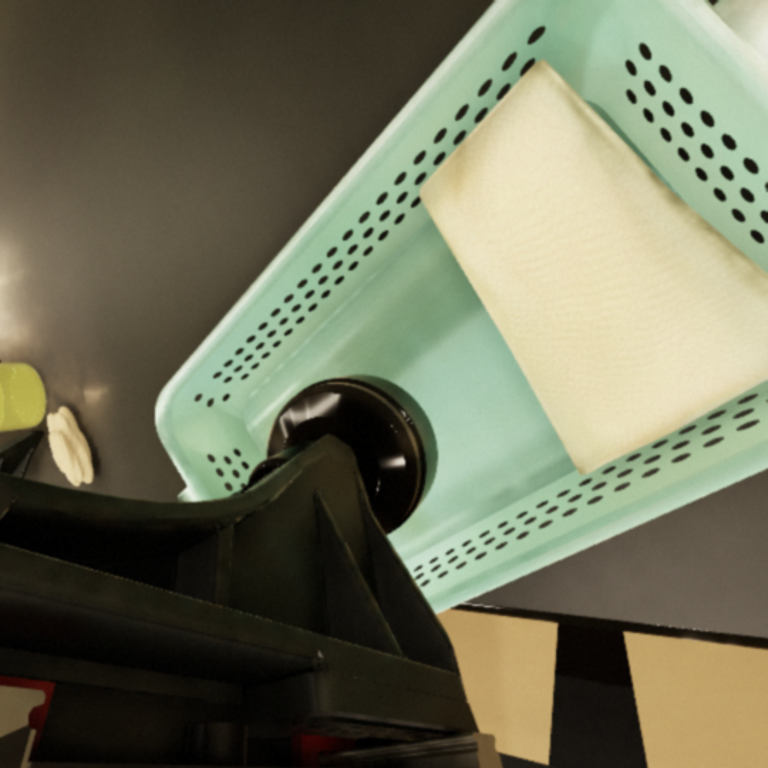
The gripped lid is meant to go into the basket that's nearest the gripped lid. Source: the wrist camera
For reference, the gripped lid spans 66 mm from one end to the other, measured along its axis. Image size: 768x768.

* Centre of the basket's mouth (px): (403, 392)
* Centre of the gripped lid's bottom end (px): (360, 452)
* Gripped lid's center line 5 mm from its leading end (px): (356, 454)
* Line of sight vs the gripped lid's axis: 25°
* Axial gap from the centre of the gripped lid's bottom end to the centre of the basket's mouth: 11.8 mm
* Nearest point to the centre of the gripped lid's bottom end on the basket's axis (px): (394, 394)
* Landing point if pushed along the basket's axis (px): (371, 447)
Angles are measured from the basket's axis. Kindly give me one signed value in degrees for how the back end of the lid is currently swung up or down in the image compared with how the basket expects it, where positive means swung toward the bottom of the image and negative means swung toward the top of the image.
+4°
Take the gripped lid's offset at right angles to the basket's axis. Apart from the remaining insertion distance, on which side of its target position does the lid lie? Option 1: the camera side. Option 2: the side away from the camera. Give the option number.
2
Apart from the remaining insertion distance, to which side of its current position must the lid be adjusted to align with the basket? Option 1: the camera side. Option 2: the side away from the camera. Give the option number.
1
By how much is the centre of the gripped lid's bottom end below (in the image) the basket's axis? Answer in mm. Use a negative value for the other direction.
+19.0
